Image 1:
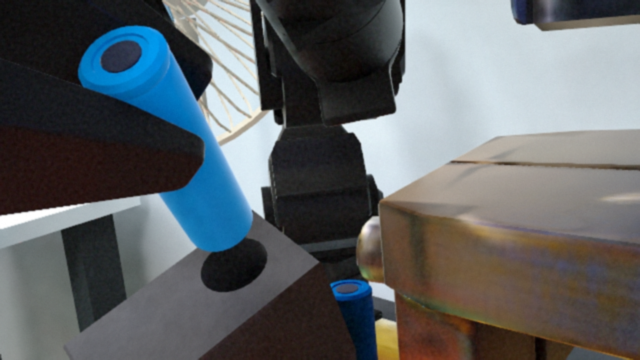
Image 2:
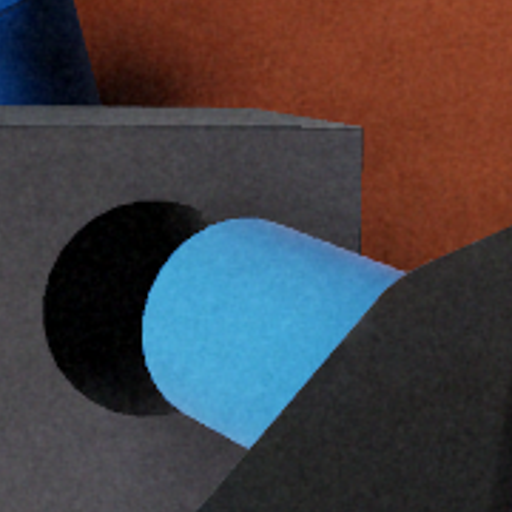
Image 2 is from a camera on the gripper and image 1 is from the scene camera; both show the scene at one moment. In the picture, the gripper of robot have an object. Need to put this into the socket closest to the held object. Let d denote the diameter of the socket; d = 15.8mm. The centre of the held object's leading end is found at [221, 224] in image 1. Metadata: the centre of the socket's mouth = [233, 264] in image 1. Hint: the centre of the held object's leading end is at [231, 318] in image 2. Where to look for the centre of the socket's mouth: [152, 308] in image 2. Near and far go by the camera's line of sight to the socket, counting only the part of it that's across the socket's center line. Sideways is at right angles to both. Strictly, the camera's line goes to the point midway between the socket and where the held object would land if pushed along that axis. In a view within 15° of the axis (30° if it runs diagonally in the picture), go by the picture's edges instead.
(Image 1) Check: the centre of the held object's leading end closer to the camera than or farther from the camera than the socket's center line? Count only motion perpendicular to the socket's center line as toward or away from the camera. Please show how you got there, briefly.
Image 1: leading end at [221, 224], socket at [233, 264]
Image 2: leading end at [231, 318], socket at [152, 308]
Let g be the gap along the axis, d the offset away from image 1's camera, and s the offset to the right in image 1
s ≈ 1.5 mm
In image 1 it looks 8.7 mm out along the axis: 0.74 g + 0.68 d = 8.7
In image 2 it looks 4.9 mm out along the axis: 0.25 g - 0.93 d - 0.26 s = 4.9
Solving: g = 13.6 mm, d = -2.0 mm
Answer: Closer
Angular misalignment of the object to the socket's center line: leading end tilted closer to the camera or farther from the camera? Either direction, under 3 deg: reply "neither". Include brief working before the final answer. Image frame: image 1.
If it were straight, the object would be seen about 51° from end-on
It's seen about 36° from end-on
Its back end leans 51 - 36 = 15° closer to the camera, so its leading end points farther from the camera
Answer: Farther
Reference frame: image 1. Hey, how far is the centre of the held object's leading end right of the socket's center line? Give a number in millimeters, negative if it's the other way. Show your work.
Leading end at [221, 224], socket at [233, 264]
Gap along the axis ≈ 13.7 mm
Pushed straight in, it lands at [242, 266]
Its miss has a component of 7.0 px right
Scale that way ≈ 4.52 px/mm
Offset = 7.0 / 4.52 = 1.5 mm
Answer: 1.5
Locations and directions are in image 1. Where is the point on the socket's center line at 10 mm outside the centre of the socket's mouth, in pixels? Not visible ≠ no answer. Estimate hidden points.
[218, 233]
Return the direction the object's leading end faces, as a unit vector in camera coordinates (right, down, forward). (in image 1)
[0.19, 0.56, 0.81]
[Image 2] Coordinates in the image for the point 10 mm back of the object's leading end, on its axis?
[305, 352]
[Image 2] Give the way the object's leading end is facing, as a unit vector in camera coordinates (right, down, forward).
[-0.56, -0.18, 0.81]
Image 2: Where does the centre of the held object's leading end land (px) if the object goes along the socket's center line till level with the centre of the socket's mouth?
[184, 294]
